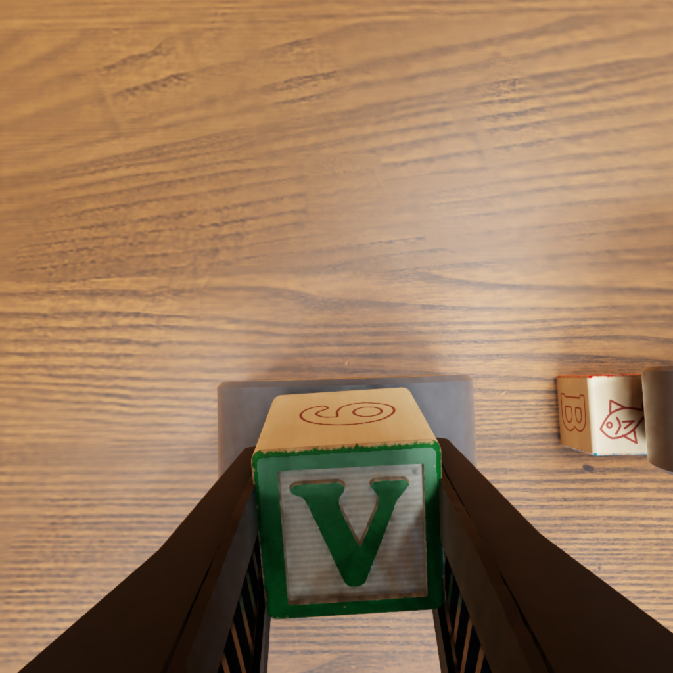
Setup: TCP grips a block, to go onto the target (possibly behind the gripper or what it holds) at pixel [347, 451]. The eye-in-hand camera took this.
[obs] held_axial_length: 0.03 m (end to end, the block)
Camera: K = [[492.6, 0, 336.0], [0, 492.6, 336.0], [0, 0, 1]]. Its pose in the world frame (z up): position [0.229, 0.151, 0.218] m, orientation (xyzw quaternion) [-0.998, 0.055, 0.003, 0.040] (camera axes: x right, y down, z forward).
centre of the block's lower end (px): [345, 455]
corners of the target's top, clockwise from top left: [307, 381], [382, 379], [388, 522], [311, 525]
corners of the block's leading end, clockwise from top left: [271, 394], [410, 385], [415, 513], [283, 521]
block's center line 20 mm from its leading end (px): [348, 502]

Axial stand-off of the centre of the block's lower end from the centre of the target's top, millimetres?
Can't tell exactly when looking along the axis: probably 0 to 10 mm. A look from the side would settle it.
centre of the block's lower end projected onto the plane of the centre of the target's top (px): [345, 451]
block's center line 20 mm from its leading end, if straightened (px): [346, 473]

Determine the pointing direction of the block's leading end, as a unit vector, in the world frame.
[0.01, 0.26, -0.97]

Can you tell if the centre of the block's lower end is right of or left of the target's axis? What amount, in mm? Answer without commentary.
1 mm left

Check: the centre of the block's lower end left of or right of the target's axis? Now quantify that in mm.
1 mm left

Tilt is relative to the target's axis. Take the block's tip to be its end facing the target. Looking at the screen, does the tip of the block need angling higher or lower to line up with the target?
Lower

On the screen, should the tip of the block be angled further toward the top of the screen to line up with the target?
No

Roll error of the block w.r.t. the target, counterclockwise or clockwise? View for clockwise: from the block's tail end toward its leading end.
counterclockwise

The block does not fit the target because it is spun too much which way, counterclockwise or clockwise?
counterclockwise

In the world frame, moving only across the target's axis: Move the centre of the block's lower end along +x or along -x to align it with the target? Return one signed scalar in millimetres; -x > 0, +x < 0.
-1

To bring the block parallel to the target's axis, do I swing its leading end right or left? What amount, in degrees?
1 degree right

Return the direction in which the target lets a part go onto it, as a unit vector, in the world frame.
[0.00, 0.00, -1.00]
